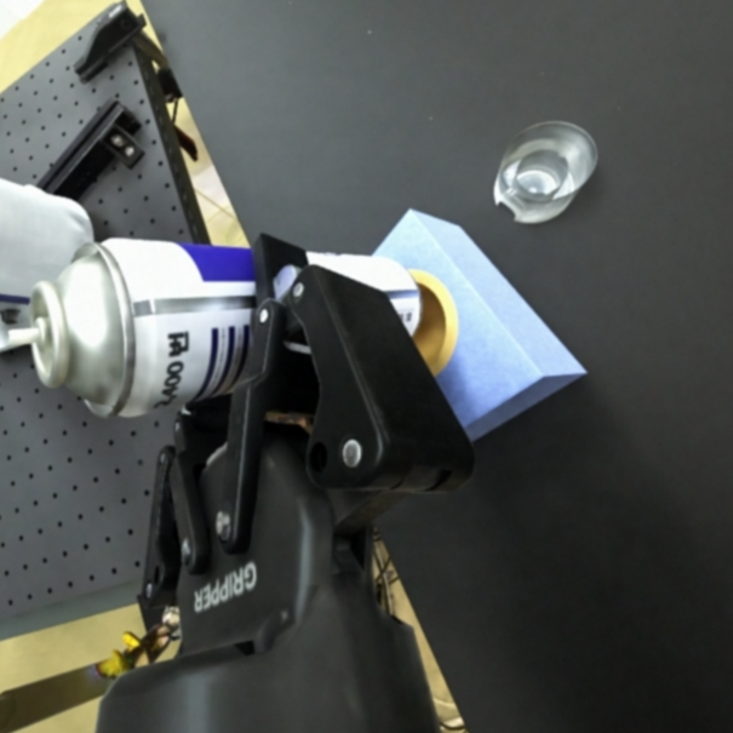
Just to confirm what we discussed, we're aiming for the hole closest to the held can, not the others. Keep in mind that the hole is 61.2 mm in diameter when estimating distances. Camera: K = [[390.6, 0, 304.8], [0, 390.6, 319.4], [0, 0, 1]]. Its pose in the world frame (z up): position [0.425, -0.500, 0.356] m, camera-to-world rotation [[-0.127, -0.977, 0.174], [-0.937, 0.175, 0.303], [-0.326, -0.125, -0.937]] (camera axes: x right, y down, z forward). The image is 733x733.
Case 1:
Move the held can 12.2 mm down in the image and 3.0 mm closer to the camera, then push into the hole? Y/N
No. Tilt the held can's back end 6° up in the image and 9° farther from the camera, pivoting on its leading end. Then make that move, and slide it straight in.
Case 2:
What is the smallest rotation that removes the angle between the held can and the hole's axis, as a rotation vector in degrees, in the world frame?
[-6, 7, -5]
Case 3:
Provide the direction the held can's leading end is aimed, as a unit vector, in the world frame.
[0.11, -0.45, -0.88]
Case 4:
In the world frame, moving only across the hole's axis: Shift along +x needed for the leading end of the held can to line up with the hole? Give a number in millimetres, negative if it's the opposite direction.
-12.6
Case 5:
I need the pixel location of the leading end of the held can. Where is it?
(380, 306)
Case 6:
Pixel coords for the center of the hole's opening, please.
(404, 327)
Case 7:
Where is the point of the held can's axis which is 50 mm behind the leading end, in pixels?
(328, 310)
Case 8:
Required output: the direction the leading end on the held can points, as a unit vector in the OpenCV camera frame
[0.70, -0.07, 0.71]
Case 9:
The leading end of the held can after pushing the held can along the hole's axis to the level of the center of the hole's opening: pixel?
(402, 308)
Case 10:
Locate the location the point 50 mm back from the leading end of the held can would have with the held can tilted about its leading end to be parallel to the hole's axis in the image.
(319, 299)
